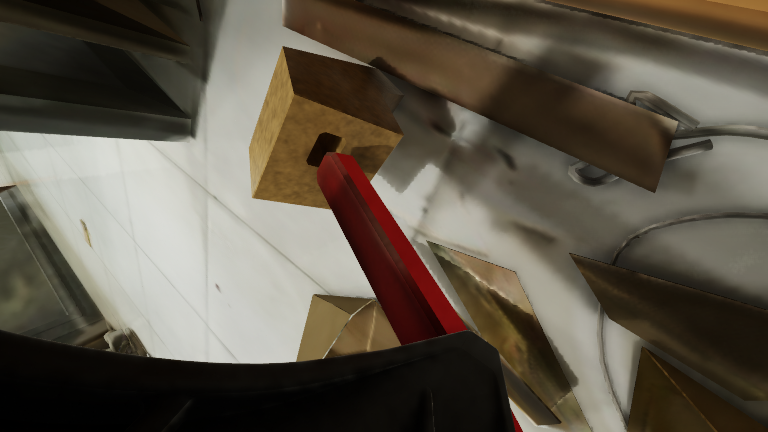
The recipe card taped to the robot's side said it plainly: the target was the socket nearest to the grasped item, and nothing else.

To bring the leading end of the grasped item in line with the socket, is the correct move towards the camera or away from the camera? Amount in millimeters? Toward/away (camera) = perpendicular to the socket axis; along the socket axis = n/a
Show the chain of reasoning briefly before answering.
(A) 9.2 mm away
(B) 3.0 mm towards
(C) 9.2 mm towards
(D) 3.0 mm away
Leading end at (331, 163), socket at (326, 151)
Gap along the axis ≈ 5.8 mm
Pushed straight in, it lands at (328, 155)
Its miss has a component of 4.4 px away from the camera
Scale that way ≈ 1.49 px/mm
Offset = 4.4 / 1.49 = 3.0 mm
=> B
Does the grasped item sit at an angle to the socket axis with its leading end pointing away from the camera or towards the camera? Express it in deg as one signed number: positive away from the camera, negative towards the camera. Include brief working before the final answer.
Leading end at (331, 163)
50 mm back along its center line: (373, 237)
If it were straight, that would be at (355, 243)
The difference has a component of 1.2 px away from the camera
At about 1.21 px/mm, that's 1.2 / 1.21 = 1.0 mm
Its back end leans asin(1.0 / 50) = 1° that way, so its leading end points towards the camera
=> -1
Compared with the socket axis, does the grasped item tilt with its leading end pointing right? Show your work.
Leading end at (331, 163)
50 mm back along its center line: (373, 237)
If it were straight, that would be at (355, 243)
The difference has a component of 19.7 px right
At about 2.38 px/mm, that's 19.7 / 2.38 = 8.3 mm
Its back end leans asin(8.3 / 50) = 10° that way, so its leading end points left
=> no
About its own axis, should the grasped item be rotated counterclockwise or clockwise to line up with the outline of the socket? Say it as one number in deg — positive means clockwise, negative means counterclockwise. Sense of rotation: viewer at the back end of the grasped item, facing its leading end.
-1
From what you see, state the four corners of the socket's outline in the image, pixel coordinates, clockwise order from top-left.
(321, 130), (348, 139), (330, 170), (304, 164)
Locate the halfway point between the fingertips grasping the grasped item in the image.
(457, 356)
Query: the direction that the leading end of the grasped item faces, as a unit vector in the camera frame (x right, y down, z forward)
[-0.46, -0.73, 0.51]
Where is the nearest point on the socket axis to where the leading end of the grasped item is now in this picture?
(328, 159)
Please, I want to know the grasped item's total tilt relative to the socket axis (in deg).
10
